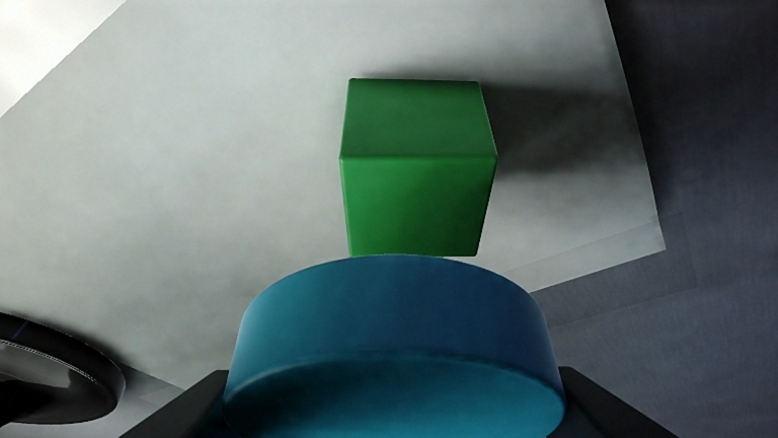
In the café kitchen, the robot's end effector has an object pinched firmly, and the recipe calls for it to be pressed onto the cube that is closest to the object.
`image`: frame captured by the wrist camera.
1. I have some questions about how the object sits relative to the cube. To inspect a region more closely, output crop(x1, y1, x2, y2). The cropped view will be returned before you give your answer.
crop(240, 28, 650, 438)
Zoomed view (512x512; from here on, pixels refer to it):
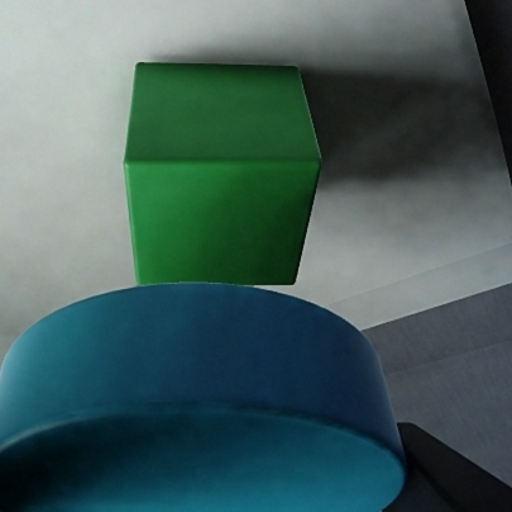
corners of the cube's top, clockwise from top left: (120, 160), (326, 160), (296, 288), (134, 288)
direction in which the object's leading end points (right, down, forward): [0.00, -0.75, 0.67]
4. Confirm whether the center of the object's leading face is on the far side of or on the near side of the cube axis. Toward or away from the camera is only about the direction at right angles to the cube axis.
far side
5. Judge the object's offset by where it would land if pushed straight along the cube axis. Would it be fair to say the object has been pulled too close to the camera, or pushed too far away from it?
pushed
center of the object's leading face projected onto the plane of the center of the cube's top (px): (190, 280)
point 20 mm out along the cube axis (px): (225, 348)
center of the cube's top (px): (219, 232)
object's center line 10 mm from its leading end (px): (191, 463)
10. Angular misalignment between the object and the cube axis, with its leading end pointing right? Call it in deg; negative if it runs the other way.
0
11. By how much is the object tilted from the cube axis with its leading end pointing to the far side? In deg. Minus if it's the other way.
-1
